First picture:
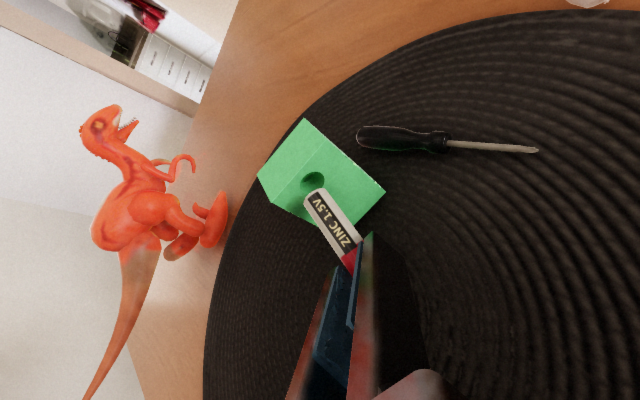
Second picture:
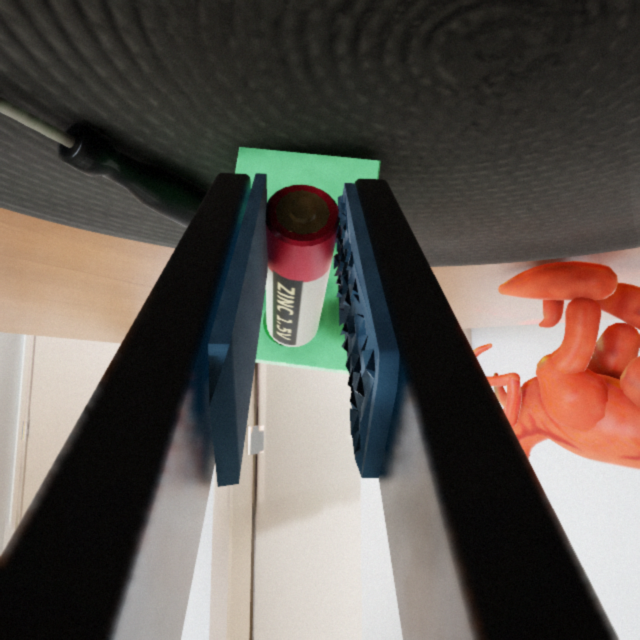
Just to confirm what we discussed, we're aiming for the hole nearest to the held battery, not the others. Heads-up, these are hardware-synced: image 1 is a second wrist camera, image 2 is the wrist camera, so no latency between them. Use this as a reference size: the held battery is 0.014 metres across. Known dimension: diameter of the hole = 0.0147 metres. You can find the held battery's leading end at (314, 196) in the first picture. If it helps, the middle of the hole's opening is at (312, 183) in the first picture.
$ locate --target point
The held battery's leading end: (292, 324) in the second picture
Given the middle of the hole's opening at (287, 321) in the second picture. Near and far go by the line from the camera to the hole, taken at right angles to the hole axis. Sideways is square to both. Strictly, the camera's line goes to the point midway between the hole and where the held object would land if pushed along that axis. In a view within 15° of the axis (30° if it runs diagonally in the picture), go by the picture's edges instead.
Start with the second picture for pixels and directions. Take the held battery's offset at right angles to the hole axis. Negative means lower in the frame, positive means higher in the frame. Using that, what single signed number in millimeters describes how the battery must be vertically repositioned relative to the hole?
+2.4 mm
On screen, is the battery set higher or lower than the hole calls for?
lower
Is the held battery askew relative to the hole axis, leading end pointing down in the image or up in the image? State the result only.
Down
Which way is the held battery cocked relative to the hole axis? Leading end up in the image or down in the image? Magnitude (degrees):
17° down
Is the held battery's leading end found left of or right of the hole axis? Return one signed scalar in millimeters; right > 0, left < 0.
2.5
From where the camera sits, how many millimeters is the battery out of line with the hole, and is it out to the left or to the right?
2.5 mm, to the right
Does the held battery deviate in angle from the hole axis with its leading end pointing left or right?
Left
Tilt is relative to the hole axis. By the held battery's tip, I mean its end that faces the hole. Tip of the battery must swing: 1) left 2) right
2
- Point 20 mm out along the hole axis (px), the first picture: (328, 204)
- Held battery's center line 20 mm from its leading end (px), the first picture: (335, 225)
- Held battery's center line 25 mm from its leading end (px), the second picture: (296, 278)
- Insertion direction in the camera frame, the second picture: [0.06, 0.14, 0.99]
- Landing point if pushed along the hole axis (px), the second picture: (296, 329)
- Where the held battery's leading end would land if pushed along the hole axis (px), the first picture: (306, 185)
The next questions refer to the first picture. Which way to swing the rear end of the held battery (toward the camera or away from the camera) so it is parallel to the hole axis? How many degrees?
19° toward
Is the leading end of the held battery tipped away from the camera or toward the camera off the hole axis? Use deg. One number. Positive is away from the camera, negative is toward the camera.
-19
